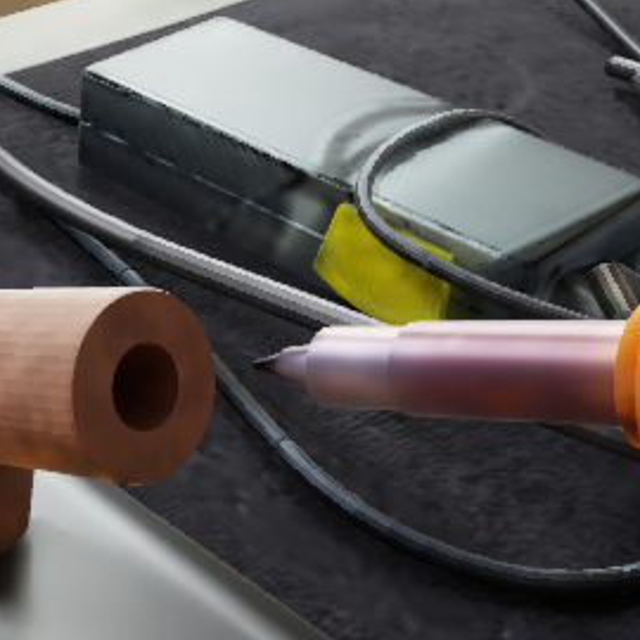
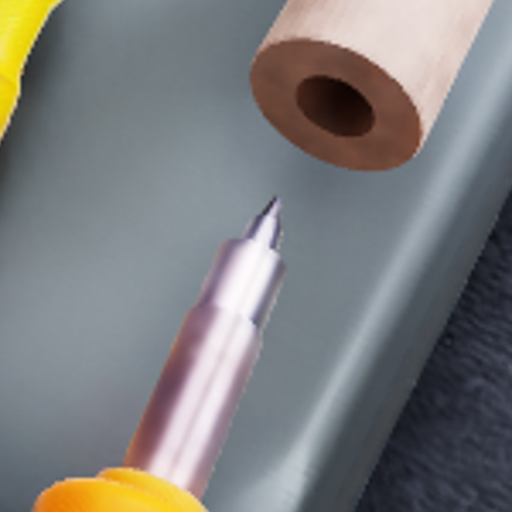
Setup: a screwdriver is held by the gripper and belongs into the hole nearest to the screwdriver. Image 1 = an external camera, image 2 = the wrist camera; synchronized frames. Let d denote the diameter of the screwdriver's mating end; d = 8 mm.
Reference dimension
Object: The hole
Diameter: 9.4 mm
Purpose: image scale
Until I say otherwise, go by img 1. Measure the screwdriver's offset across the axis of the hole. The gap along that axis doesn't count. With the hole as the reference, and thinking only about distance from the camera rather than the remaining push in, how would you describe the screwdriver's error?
Closer to the camera than the target
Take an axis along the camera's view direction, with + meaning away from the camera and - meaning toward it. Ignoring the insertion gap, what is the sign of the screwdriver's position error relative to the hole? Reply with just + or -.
-
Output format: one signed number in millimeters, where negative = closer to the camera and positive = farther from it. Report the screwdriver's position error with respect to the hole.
-2
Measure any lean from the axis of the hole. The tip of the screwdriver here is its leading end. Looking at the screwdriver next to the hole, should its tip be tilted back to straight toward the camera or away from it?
Its tip should be tilted back away from the camera.
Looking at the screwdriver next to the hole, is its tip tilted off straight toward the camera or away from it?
Its tip is tilted off toward the camera.
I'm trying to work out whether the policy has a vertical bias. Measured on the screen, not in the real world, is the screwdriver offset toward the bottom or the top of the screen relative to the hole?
Top
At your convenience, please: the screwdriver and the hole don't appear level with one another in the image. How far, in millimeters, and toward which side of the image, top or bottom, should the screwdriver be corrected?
Toward the bottom, 3 mm
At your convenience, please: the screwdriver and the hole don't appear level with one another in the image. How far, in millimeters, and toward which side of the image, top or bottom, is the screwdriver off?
Toward the top, 3 mm
